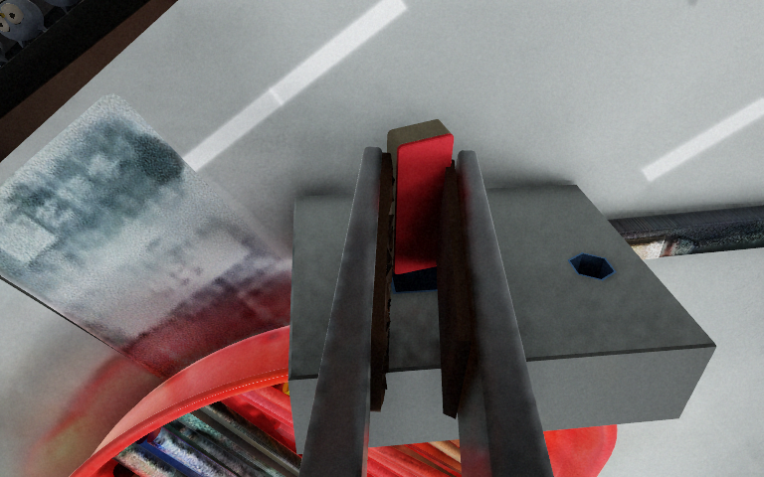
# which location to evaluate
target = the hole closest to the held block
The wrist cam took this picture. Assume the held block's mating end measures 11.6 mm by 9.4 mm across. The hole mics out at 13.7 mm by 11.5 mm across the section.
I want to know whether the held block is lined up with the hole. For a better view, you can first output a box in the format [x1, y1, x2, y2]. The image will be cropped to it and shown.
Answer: [300, 100, 600, 400]
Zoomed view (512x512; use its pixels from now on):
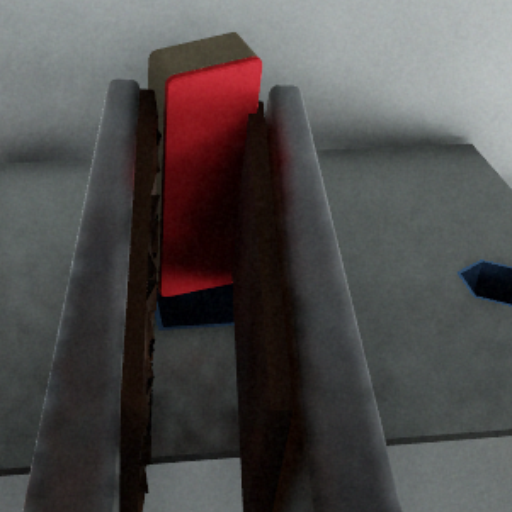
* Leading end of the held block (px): (189, 274)
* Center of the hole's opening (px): (202, 300)
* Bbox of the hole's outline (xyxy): [152, 275, 254, 327]
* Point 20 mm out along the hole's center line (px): (210, 188)
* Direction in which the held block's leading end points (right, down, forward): [-0.01, 0.83, 0.56]
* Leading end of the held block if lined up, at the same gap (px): (205, 254)
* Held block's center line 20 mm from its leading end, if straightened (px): (196, 151)
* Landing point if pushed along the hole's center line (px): (186, 320)
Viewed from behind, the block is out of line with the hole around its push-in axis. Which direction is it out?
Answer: Counterclockwise
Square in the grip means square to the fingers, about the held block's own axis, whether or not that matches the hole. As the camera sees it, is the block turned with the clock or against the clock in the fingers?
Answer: against
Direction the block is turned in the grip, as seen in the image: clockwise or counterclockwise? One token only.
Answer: counterclockwise
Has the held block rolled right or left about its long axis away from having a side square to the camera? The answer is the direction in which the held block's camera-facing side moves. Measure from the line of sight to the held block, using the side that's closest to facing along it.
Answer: Right
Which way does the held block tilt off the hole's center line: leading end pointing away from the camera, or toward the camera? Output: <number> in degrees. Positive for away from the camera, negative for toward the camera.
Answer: -1
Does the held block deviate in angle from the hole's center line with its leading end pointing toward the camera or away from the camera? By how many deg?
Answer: Toward, 1 deg
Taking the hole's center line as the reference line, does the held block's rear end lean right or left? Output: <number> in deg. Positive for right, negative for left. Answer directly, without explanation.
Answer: 0
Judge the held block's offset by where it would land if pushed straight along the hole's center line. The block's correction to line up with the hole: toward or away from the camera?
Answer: Away
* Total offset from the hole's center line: 0.006 m
